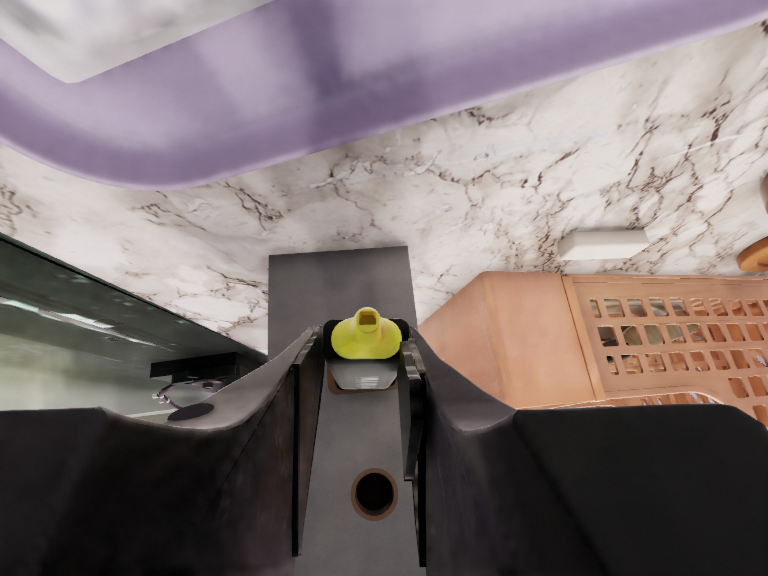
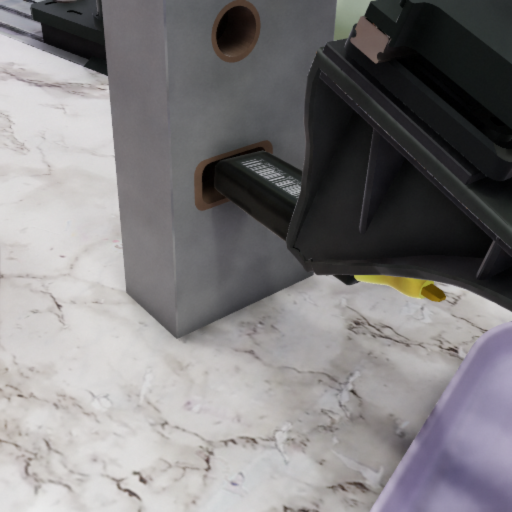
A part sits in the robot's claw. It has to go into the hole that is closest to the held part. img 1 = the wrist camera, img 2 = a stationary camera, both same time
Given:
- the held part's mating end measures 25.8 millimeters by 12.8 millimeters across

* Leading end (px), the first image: [364, 376]
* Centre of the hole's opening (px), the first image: [365, 370]
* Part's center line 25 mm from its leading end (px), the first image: [365, 367]
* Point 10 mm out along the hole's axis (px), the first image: [364, 366]
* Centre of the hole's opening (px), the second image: [234, 175]
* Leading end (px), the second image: [238, 168]
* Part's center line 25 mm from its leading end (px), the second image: [280, 195]
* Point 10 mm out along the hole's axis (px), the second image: [251, 185]
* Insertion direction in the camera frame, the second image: [-0.63, -0.45, 0.64]
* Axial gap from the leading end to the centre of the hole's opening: 1.6 mm
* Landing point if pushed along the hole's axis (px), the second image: [235, 166]
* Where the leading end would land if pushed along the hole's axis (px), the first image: [364, 377]
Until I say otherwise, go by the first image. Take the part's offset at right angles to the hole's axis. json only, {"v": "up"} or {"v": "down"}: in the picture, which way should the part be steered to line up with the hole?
{"v": "up"}
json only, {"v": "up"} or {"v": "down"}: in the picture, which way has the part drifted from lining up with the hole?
{"v": "down"}
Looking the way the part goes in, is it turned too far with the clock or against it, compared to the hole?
With it
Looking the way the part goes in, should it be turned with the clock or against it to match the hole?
Against it
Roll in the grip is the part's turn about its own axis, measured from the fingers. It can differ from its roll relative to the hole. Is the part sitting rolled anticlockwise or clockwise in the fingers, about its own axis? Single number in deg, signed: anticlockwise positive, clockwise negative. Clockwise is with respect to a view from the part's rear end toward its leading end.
1
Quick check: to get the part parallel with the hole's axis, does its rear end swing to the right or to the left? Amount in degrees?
Left, 1 degree
